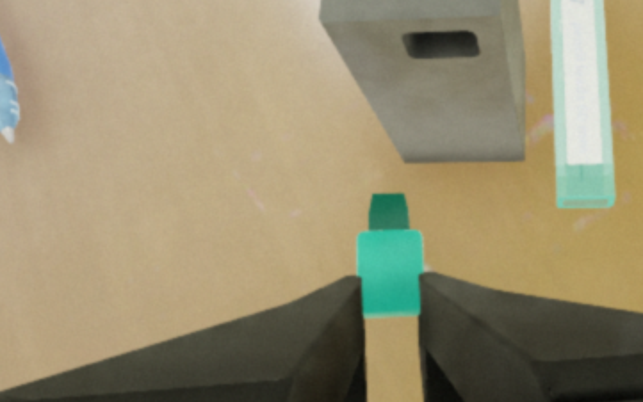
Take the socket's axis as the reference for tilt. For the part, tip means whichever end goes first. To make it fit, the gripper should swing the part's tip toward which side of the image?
Right
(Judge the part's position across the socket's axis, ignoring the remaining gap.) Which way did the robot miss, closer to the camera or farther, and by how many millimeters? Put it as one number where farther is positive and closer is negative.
+2.6 mm
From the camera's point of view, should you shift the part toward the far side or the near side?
The near side
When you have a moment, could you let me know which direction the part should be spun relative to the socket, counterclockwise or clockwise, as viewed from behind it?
Counterclockwise
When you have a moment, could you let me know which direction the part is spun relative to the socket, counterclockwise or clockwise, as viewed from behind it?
Clockwise
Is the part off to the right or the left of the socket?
It's off to the left.
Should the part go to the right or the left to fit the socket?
It should go to the right.
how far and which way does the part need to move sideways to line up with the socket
7.3 mm right
